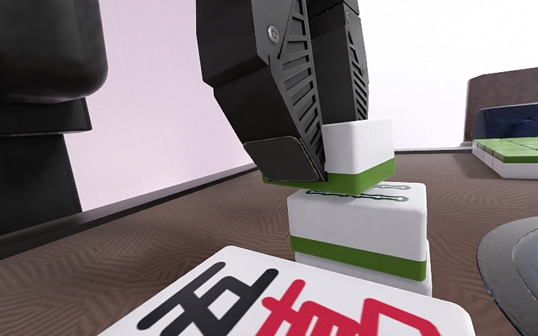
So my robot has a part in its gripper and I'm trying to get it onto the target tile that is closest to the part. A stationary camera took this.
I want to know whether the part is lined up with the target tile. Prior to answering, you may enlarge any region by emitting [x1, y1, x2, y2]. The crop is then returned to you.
[130, 16, 450, 336]
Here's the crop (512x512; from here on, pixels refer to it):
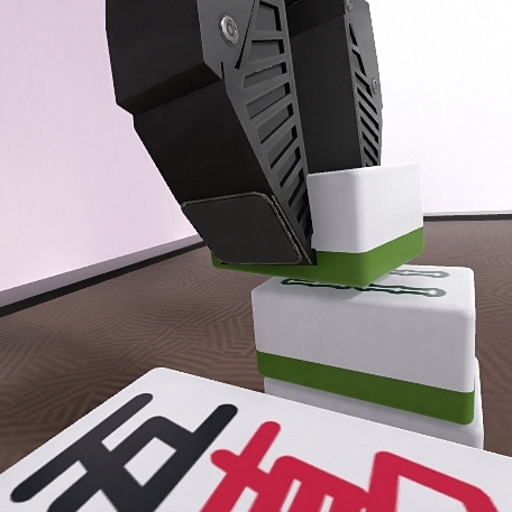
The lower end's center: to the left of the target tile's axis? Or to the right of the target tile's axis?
left
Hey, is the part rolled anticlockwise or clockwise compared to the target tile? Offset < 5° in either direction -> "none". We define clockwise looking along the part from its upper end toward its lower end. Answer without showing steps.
clockwise
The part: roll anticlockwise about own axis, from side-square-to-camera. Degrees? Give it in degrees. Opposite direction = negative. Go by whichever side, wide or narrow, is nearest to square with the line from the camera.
-35
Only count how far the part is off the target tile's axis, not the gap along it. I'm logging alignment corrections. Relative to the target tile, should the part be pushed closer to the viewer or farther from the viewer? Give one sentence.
It should be pushed closer to the viewer.
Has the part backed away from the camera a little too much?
Yes
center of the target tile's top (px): (361, 277)
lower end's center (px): (311, 261)
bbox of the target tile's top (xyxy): [247, 259, 476, 312]
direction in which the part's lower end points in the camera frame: [0.12, 0.98, 0.16]
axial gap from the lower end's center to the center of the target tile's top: 3.4 mm
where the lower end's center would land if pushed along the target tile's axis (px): (312, 273)
